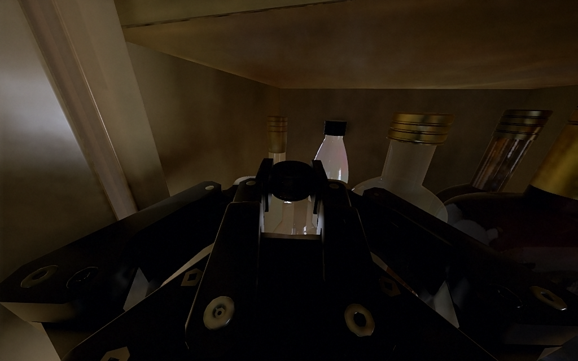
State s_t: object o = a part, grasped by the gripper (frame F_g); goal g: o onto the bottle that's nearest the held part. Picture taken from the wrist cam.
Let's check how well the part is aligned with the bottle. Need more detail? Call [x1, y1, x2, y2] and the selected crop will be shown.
[250, 130, 350, 230]
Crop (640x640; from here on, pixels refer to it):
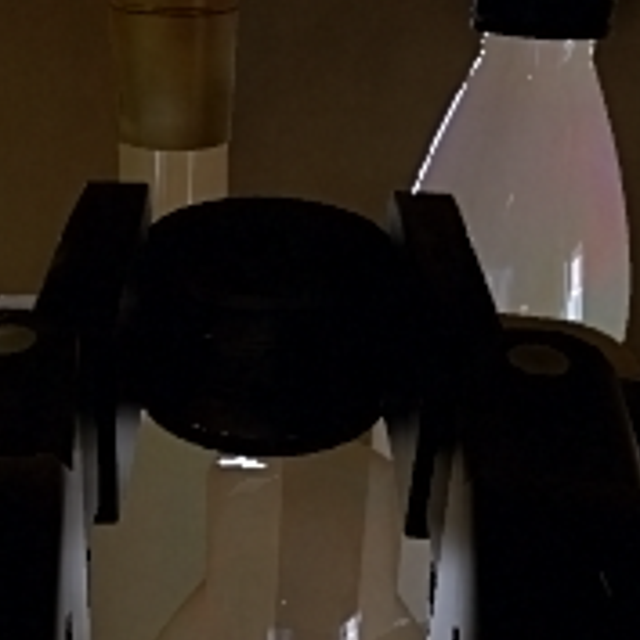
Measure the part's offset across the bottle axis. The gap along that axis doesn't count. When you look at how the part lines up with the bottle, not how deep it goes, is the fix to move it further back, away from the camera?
Yes
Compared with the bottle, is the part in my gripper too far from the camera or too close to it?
It's too close to the camera.
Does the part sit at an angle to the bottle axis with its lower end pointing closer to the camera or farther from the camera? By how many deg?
4 degrees farther
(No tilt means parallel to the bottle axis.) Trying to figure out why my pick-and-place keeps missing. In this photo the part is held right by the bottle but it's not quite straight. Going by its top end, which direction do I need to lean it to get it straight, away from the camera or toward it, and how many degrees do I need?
Away from the camera, 4°
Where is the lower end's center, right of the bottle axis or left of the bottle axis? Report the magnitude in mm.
5.8 mm left
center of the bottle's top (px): (306, 480)
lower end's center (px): (262, 387)
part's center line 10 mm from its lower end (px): (265, 312)
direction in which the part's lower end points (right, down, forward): [-0.03, 0.88, 0.47]
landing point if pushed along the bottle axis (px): (259, 485)
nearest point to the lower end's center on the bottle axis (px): (312, 382)
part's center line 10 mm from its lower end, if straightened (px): (265, 309)
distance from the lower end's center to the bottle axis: 6.1 mm
